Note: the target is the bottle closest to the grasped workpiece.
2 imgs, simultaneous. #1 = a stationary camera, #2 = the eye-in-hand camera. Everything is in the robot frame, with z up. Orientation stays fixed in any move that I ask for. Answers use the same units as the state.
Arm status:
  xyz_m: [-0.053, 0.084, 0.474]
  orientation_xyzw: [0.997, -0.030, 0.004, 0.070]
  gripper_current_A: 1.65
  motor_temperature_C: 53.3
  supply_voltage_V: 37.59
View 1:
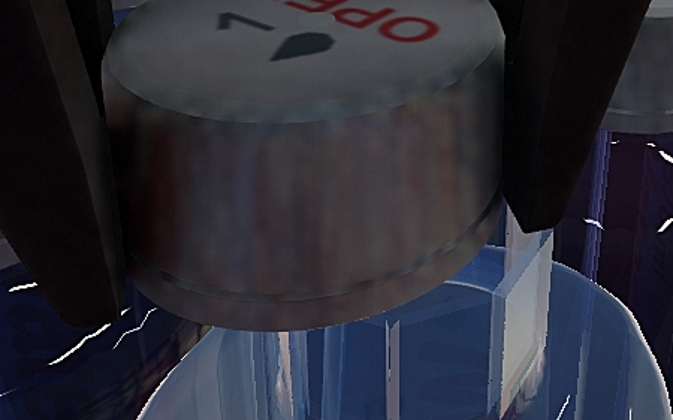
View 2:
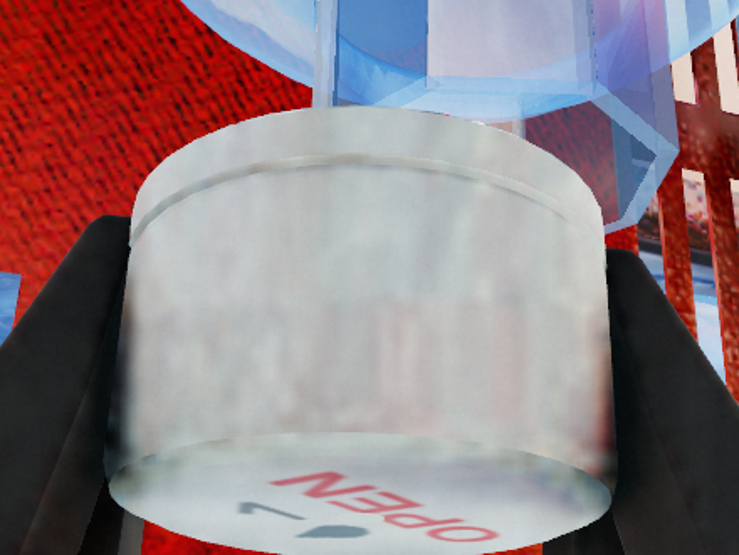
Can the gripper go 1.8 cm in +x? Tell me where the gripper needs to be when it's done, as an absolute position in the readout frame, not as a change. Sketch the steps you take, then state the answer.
Now at [-0.053, 0.084, 0.474]
Move by [0.018, 0.000, 0.000]
x: -0.053 + 0.018 = -0.035
y: 0.084 + 0.000 = 0.084
z: 0.474 + 0.000 = 0.474
=> [-0.035, 0.084, 0.474]
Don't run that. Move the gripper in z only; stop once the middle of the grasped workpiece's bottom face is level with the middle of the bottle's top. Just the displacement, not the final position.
[0.000, 0.000, -0.005]
